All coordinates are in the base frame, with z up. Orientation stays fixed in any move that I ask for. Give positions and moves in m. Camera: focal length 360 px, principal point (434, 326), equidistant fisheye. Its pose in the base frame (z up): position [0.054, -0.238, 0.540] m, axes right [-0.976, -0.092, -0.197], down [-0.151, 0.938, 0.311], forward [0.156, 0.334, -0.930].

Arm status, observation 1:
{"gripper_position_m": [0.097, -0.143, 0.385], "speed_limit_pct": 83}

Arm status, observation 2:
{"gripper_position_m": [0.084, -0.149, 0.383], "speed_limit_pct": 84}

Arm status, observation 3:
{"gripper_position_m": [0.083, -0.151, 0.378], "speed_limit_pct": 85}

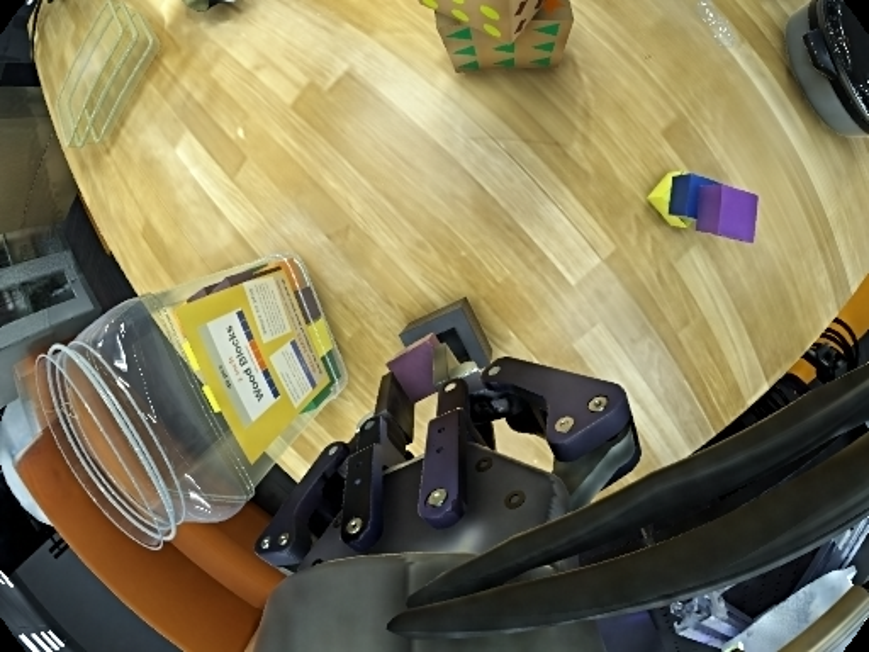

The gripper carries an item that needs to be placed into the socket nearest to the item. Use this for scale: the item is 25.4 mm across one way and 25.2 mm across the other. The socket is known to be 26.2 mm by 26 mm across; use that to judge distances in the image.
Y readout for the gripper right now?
-0.151

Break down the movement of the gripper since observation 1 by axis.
[-0.014, -0.008, -0.007]

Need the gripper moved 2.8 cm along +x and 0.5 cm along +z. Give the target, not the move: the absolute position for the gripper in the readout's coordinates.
[0.111, -0.151, 0.383]
